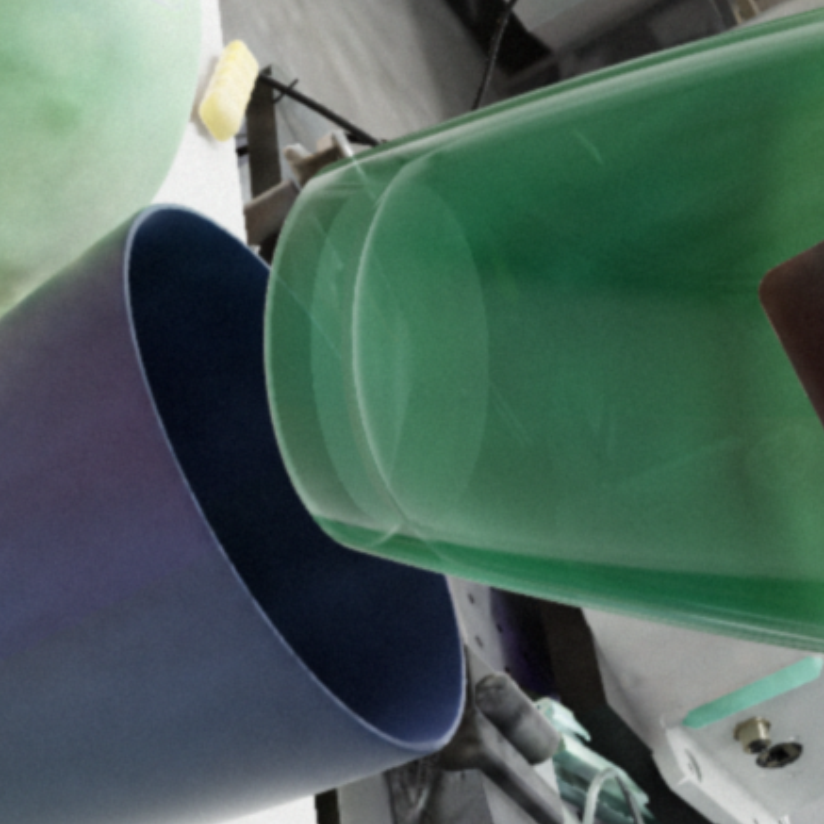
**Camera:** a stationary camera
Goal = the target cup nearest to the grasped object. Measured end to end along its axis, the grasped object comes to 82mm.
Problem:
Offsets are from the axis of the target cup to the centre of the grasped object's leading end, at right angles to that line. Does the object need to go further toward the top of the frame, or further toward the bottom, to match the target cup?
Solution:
Further toward the bottom
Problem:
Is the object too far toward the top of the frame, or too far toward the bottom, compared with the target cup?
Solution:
Too far toward the top
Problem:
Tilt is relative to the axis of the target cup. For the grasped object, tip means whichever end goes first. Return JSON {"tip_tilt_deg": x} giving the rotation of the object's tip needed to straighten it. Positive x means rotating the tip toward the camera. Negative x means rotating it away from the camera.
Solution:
{"tip_tilt_deg": 12}
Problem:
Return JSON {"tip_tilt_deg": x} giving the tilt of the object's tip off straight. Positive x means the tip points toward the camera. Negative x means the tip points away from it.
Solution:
{"tip_tilt_deg": -12}
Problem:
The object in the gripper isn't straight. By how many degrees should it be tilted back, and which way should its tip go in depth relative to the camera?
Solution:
12°, tip toward the camera
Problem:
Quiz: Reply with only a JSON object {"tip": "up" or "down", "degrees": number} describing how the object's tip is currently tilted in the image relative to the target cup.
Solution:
{"tip": "up", "degrees": 23}
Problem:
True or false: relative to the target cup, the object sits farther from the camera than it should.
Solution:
True
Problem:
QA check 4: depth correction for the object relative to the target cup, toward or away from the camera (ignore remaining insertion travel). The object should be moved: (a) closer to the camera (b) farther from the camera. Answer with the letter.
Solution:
a
